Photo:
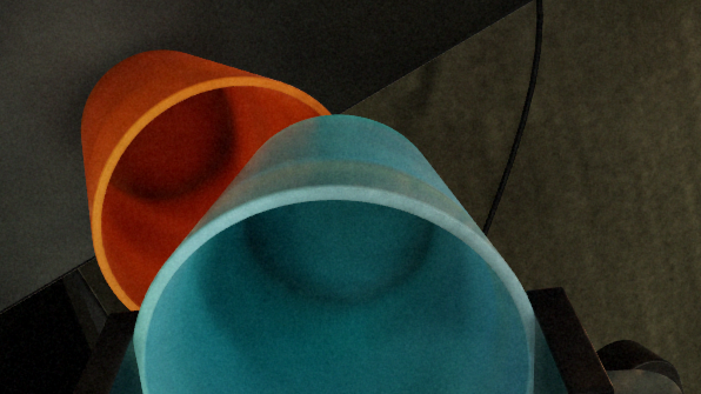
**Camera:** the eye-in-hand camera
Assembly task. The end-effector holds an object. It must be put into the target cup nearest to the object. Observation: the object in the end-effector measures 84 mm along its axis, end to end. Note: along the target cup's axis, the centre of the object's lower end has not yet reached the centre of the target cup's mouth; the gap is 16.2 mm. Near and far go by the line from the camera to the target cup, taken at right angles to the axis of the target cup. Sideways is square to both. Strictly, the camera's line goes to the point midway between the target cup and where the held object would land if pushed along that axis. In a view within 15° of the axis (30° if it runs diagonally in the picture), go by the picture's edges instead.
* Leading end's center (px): (337, 211)
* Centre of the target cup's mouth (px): (233, 215)
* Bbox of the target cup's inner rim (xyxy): [101, 87, 353, 332]
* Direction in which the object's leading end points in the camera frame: [0.05, -0.40, 0.92]
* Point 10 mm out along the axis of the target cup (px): (245, 229)
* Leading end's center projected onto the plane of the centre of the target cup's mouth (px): (314, 190)
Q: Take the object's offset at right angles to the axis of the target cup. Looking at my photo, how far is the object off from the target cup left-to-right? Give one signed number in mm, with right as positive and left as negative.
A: +21.3 mm
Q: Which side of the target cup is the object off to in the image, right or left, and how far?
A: Right, 21.3 mm
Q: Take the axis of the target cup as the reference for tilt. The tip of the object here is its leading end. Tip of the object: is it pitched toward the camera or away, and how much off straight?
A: Away, 17°
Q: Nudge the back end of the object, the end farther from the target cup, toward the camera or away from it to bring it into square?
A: Away from it
